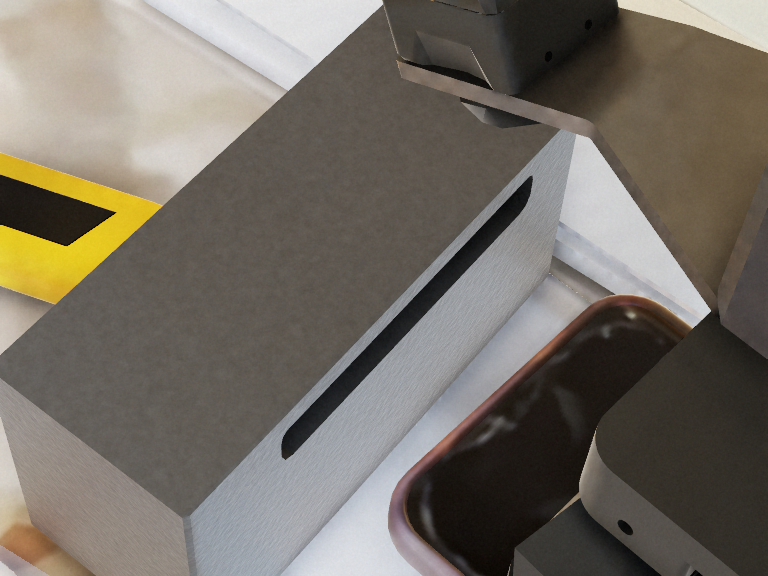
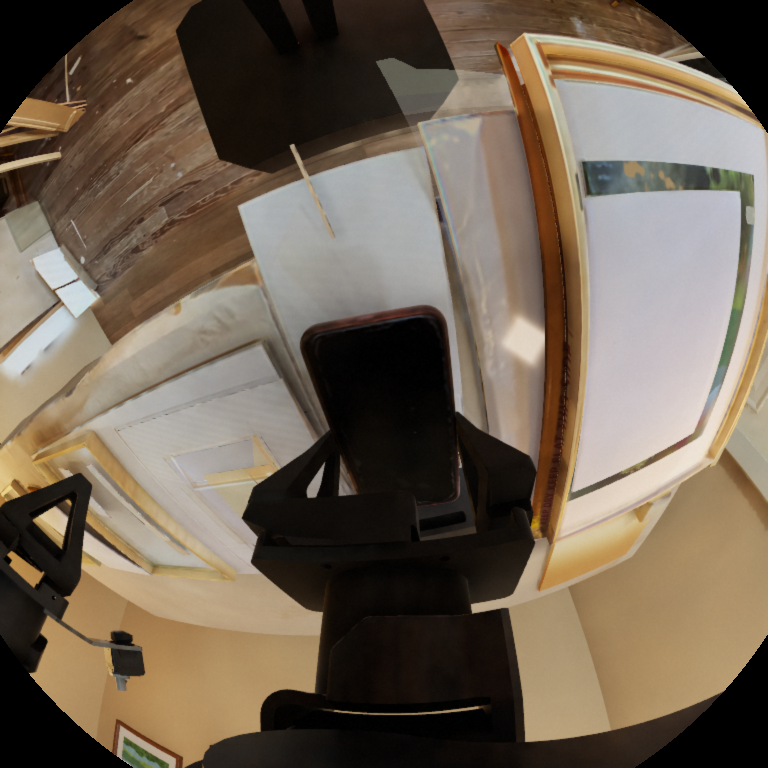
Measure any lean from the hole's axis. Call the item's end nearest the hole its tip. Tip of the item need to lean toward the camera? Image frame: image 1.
Yes
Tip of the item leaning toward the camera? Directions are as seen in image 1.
No
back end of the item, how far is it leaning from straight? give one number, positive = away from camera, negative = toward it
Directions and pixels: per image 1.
-2°
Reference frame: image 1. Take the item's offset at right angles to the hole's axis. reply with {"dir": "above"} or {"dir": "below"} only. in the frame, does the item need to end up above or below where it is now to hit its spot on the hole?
{"dir": "above"}
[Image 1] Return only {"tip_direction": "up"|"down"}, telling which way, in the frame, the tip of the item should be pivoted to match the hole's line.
{"tip_direction": "down"}
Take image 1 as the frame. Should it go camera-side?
Yes.
